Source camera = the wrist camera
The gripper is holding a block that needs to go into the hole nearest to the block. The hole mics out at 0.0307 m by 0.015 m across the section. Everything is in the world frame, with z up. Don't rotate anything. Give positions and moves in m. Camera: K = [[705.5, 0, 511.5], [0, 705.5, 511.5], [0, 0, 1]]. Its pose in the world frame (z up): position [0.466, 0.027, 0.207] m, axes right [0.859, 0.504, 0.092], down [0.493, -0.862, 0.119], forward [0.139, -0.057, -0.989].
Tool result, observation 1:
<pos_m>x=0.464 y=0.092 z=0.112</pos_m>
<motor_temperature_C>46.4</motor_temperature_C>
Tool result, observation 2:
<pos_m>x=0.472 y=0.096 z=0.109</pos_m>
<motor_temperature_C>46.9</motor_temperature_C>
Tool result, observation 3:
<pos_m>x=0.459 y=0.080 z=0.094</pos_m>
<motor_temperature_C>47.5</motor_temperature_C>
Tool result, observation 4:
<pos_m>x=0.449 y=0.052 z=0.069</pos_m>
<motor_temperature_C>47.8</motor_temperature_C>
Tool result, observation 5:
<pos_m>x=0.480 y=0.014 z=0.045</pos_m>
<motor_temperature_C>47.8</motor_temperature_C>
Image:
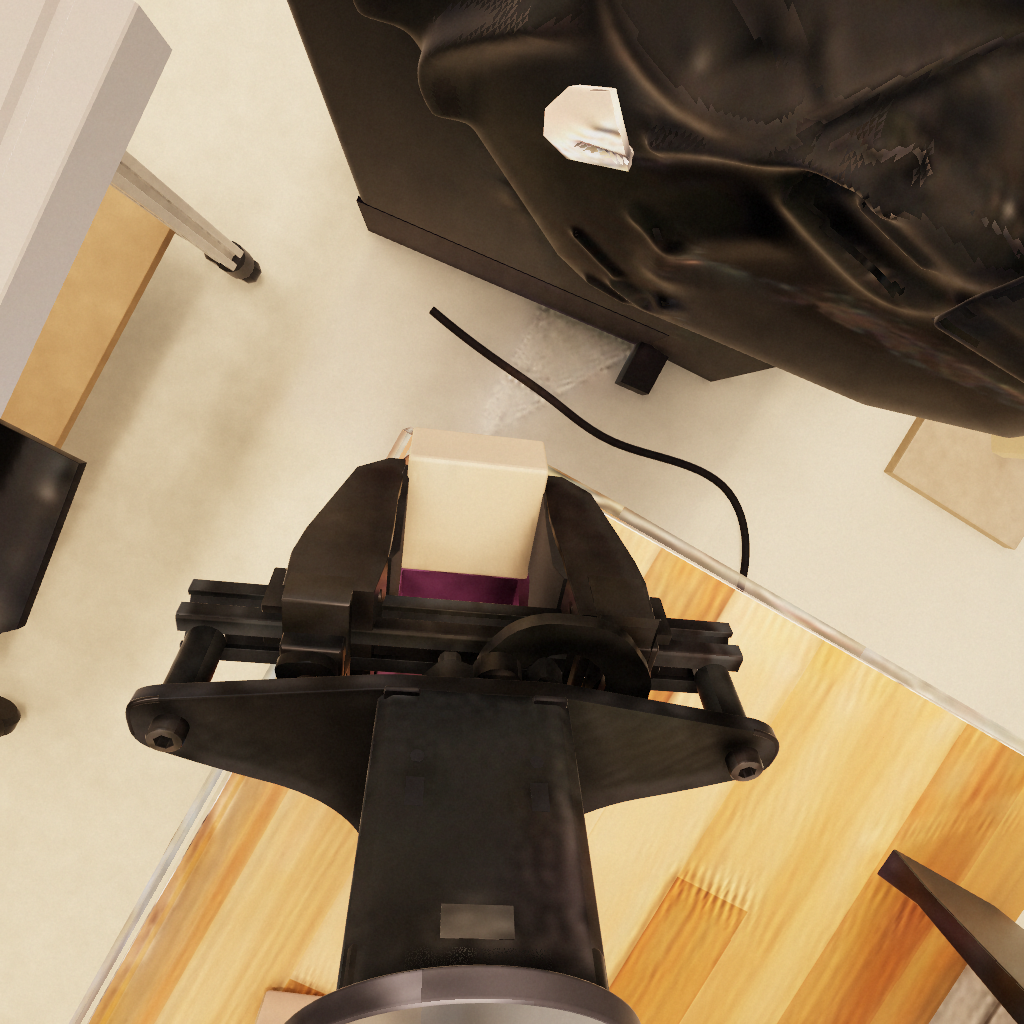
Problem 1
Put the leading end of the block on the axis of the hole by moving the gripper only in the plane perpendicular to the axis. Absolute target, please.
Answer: x=0.480 y=0.014 z=0.045

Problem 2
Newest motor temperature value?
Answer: 47.8 C
